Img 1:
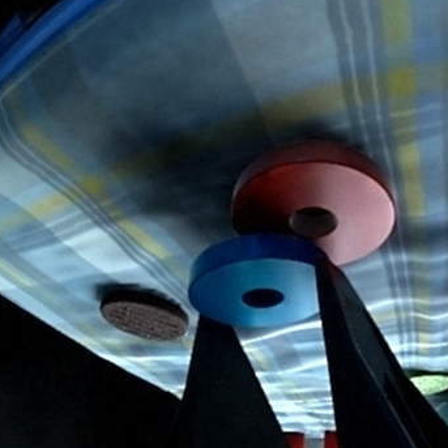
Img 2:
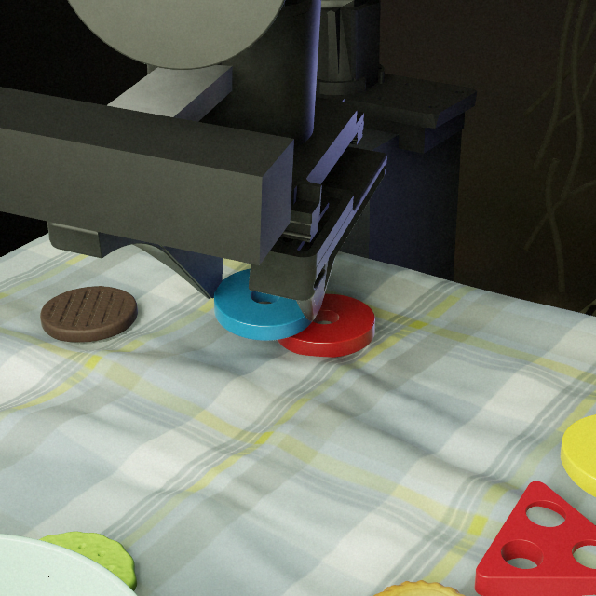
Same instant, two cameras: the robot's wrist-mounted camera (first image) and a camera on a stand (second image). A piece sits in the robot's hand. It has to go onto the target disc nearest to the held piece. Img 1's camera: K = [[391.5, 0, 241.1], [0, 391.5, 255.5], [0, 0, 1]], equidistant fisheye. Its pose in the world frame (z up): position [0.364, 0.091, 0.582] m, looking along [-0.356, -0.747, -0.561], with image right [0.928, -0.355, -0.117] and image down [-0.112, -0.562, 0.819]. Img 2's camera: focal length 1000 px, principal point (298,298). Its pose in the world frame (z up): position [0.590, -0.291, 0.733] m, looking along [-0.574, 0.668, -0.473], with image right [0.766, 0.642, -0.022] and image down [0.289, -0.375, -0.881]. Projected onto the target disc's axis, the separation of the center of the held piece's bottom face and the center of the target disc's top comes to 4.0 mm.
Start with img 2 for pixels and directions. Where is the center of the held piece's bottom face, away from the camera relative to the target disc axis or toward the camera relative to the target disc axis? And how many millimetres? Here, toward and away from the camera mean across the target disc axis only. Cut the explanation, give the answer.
away, 0.5 mm
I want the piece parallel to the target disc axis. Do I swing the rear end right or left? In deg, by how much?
left, 3°
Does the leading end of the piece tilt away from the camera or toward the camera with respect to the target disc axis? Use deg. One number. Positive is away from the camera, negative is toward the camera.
7
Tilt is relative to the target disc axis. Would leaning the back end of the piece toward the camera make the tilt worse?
Yes
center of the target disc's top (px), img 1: (313,223)
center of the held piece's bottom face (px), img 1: (261,275)
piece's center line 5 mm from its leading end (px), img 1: (261,289)
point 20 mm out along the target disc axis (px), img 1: (312,287)
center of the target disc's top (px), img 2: (324,316)
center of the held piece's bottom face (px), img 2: (265,310)
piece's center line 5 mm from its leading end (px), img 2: (265,301)
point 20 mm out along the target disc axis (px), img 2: (324,276)
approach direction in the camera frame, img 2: [0.02, 0.88, 0.47]
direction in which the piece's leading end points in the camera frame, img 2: [-0.03, 0.81, 0.58]
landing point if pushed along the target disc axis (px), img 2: (265,317)
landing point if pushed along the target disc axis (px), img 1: (262,265)
